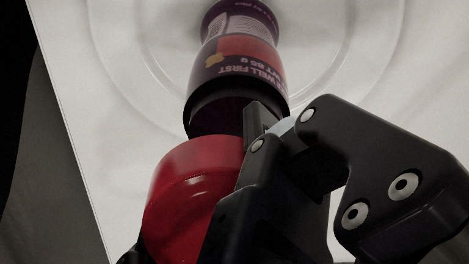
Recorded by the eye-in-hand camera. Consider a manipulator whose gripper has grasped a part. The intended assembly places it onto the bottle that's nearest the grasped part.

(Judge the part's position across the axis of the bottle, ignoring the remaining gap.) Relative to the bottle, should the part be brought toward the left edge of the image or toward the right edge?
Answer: It should be brought toward the right edge.
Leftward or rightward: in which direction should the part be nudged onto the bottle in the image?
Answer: Rightward
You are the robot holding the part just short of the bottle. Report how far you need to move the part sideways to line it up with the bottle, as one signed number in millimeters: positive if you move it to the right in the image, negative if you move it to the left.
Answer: +6 mm
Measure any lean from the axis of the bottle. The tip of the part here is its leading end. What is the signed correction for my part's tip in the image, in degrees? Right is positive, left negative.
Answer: 3.4°
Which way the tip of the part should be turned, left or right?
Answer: It should be turned to the right.
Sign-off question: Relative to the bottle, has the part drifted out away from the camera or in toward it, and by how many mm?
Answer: In toward the camera, 3 mm
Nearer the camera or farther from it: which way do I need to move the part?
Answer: Farther from it.
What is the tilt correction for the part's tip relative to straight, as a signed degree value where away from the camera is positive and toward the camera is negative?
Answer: -8.5°
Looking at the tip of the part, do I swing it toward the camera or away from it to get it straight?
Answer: Toward
